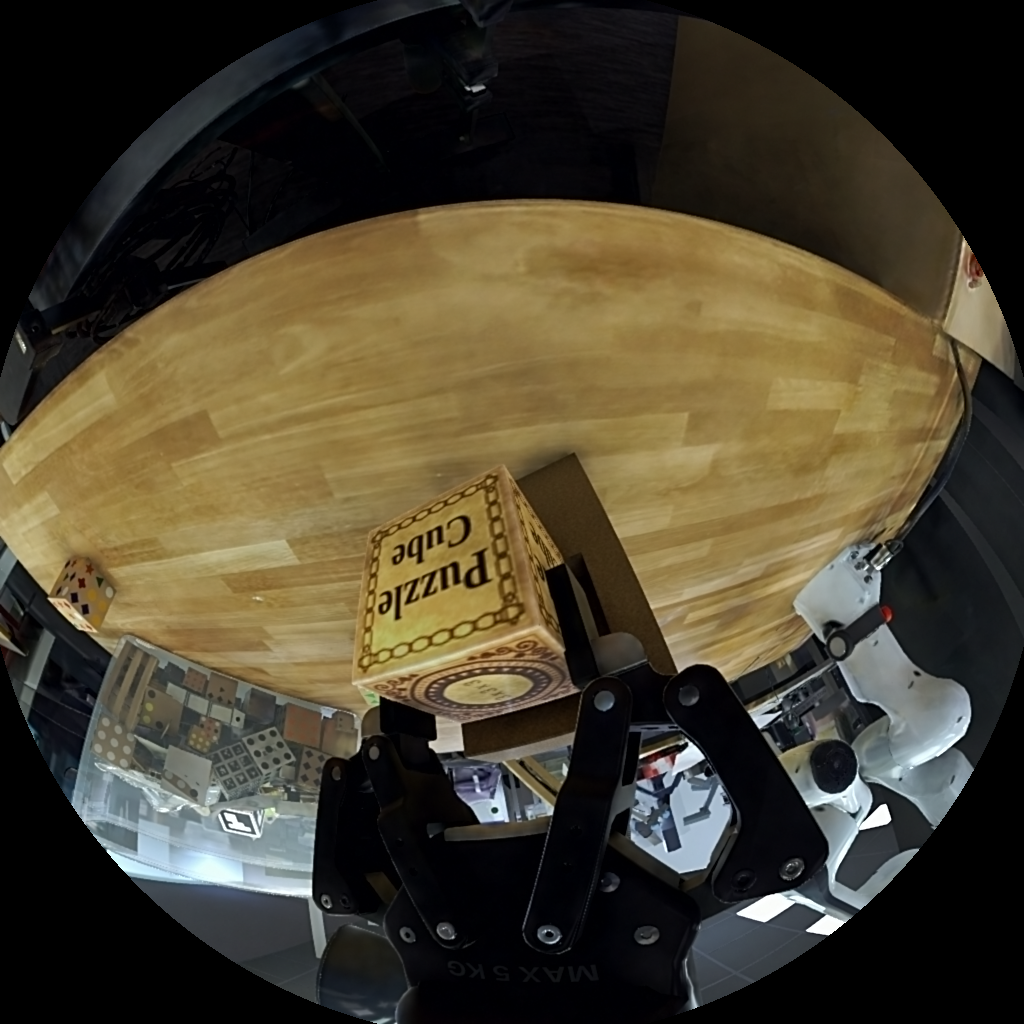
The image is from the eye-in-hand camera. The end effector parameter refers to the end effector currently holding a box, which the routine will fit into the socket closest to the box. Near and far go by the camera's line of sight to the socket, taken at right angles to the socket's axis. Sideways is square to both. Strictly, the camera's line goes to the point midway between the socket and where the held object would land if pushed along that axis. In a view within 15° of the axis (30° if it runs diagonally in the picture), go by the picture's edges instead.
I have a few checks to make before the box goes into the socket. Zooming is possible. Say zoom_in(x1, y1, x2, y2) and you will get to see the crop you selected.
zoom_in(290, 490, 650, 850)
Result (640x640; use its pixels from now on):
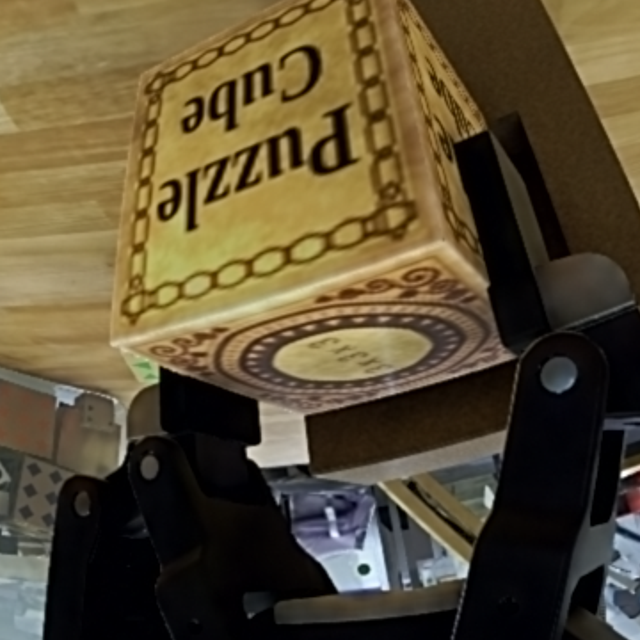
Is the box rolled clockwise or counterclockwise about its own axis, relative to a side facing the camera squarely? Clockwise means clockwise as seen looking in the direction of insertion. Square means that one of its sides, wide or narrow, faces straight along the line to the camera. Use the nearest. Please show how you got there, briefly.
Across its leading end, its midline runs from (292, 298) to (515, 220)
Square to the camera, that would run from (317, 357) to (475, 168)
So it's rolled about 36° clockwise
So: Clockwise
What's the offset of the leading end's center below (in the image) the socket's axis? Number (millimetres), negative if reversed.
+7.8
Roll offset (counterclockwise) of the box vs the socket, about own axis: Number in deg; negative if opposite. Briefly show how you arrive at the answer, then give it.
Across its leading end, its midline runs from (292, 298) to (515, 220)
Matched to the socket, that would run from (292, 300) to (515, 218)
So it's rolled about 1° clockwise
So: -1
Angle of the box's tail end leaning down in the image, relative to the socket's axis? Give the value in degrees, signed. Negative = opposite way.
0
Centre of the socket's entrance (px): (437, 254)
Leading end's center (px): (398, 264)
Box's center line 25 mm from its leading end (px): (344, 220)
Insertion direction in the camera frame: [0.44, 0.62, 0.65]
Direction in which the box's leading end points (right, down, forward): [0.43, 0.61, 0.67]
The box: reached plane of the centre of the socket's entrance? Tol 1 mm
No
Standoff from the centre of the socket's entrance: 10.7 mm
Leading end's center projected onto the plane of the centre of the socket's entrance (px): (417, 279)
